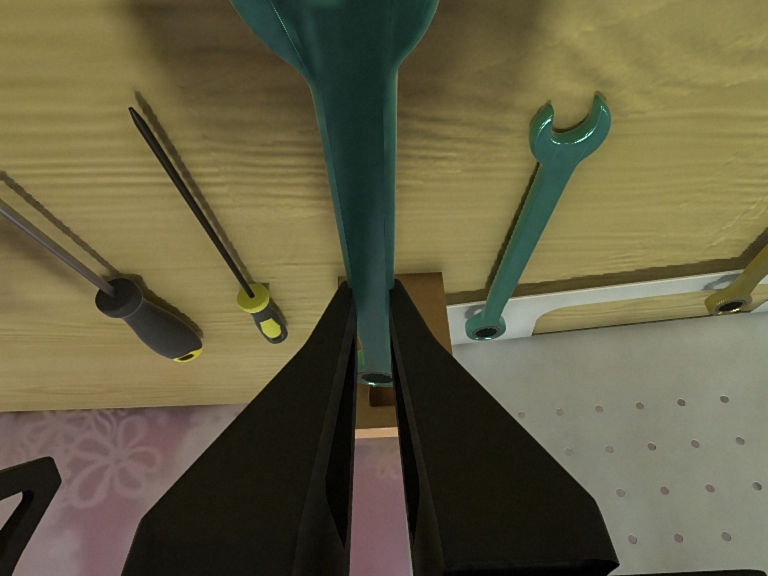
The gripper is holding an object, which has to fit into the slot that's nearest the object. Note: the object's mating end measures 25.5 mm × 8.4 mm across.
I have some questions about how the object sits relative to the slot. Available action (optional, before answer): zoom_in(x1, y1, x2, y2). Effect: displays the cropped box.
zoom_in(290, 250, 480, 440)
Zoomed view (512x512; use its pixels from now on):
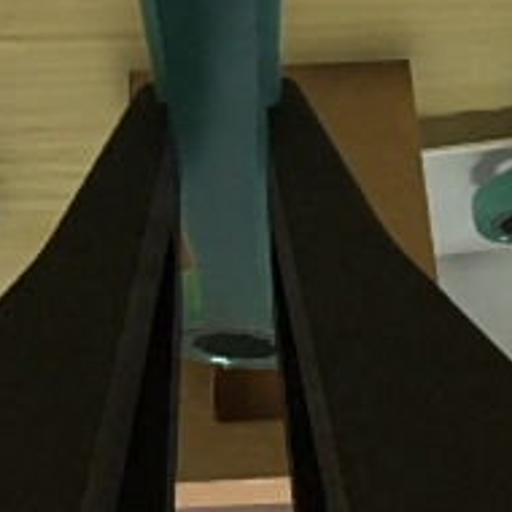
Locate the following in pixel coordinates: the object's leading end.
(239, 344)
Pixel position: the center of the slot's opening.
(297, 381)
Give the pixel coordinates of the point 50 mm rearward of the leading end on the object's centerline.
(230, 231)
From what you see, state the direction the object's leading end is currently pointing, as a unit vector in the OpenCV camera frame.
[0.01, 0.48, 0.88]
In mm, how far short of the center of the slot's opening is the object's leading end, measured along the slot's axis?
Can't tell exactly from nearly end-on: roughly 0 to 19 mm. A side view would help.
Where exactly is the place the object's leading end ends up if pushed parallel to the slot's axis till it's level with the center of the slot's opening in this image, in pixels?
(240, 360)
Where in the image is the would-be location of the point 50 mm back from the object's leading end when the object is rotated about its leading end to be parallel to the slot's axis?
(232, 233)
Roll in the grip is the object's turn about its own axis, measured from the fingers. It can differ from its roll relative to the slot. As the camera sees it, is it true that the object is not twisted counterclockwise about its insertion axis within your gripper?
Yes
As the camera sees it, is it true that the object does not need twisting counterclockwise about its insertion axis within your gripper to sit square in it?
No
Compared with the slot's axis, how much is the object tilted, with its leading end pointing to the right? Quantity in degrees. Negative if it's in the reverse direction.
0
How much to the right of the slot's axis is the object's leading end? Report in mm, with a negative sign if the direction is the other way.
-10
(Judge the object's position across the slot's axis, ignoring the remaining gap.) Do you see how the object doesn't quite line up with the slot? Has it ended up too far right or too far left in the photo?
It's ended up too far left.
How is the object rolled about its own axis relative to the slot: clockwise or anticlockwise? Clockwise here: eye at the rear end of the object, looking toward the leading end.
clockwise
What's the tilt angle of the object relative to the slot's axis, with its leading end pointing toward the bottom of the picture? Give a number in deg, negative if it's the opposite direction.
0
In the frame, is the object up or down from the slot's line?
It's up from the line in the frame.
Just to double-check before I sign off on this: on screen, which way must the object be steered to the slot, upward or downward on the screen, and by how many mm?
Downward, 4 mm
